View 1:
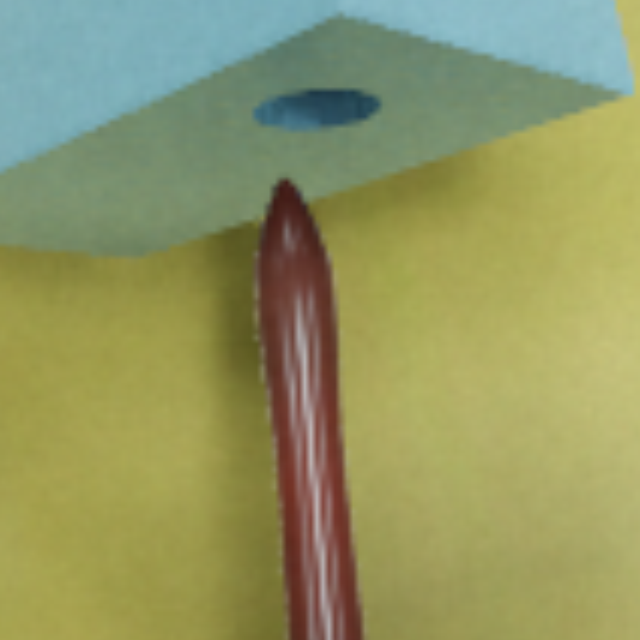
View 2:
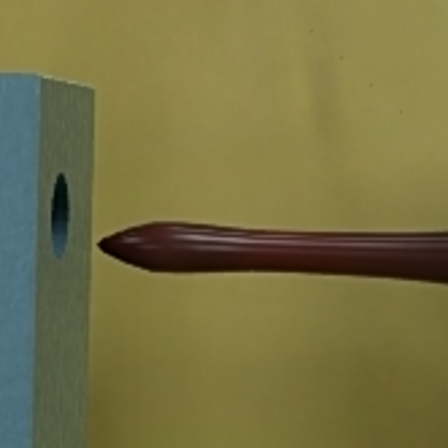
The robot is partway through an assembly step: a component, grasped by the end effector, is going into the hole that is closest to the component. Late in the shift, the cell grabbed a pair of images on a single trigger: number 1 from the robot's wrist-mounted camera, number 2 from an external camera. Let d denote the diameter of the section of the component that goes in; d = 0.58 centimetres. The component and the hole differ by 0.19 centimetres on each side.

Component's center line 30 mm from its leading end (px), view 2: (370, 254)
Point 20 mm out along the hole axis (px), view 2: (240, 221)
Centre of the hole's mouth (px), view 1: (317, 110)
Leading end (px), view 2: (95, 244)
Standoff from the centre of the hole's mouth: 4 mm
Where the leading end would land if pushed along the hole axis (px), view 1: (280, 119)
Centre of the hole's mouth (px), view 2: (60, 215)
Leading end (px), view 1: (284, 175)
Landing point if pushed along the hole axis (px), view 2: (57, 243)
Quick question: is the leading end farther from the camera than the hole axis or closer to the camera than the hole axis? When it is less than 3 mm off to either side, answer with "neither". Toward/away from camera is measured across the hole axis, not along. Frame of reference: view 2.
neither
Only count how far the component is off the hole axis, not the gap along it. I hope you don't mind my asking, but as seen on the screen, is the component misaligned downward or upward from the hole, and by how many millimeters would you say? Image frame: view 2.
Downward, 3 mm
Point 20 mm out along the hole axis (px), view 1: (344, 407)
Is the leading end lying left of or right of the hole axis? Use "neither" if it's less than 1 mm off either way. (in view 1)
Left
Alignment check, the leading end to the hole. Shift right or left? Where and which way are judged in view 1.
Right
